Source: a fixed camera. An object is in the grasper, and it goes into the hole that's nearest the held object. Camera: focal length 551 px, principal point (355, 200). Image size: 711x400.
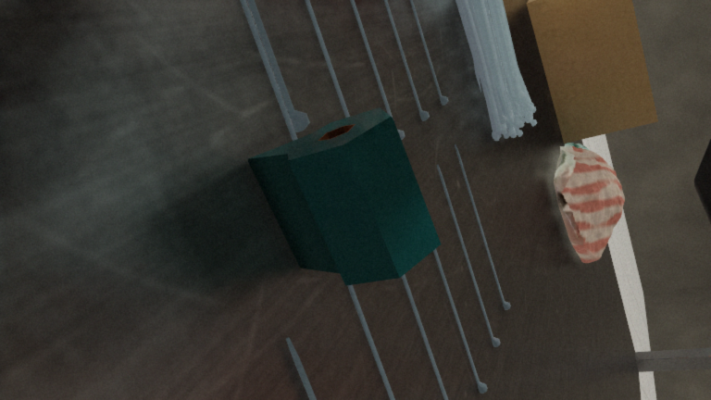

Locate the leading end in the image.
(303, 130)

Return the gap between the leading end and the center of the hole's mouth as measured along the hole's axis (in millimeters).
3.6 mm

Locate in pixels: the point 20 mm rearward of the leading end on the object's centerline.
(275, 55)

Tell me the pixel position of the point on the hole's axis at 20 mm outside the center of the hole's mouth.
(305, 59)

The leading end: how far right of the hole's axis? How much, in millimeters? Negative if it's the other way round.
-7.8

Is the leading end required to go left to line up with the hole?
No

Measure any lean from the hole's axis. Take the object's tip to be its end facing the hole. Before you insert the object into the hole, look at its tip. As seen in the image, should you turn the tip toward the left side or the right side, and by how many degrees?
The right side, 4 degrees

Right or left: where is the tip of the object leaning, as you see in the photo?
left

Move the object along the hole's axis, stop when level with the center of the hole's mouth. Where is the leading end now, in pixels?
(308, 142)

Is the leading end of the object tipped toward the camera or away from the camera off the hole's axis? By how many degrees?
Away, 2 deg

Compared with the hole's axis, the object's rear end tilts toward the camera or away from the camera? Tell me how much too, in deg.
Toward, 2 deg

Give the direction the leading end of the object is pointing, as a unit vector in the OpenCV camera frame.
[0.31, 0.88, 0.36]

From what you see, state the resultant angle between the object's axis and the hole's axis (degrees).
4 deg
